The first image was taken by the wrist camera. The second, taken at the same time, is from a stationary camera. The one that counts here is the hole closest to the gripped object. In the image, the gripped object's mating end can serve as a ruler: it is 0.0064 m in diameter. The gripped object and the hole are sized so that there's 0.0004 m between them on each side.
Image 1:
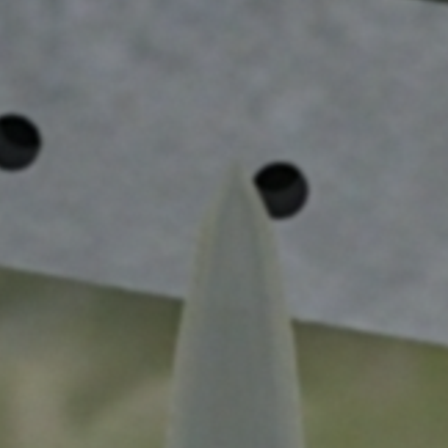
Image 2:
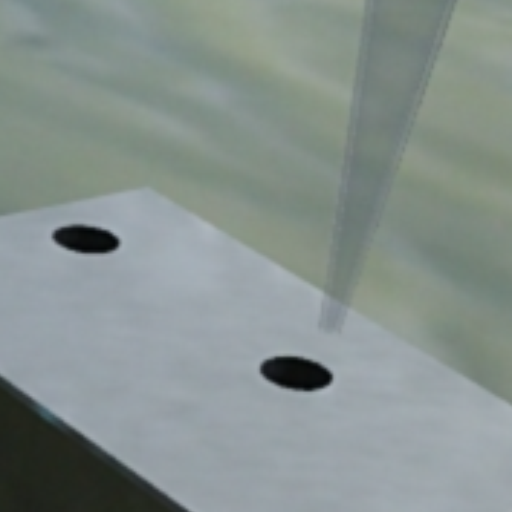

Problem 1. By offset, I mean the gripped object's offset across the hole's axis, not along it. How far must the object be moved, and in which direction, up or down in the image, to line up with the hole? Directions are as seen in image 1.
4 mm down

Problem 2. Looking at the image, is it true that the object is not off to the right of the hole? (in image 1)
Yes

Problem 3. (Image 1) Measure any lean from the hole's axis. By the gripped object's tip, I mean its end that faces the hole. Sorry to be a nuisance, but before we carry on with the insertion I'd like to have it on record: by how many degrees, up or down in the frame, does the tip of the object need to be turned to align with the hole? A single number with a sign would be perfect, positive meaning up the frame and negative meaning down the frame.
-5°

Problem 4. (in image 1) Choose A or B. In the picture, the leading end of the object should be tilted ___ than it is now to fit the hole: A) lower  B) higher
A
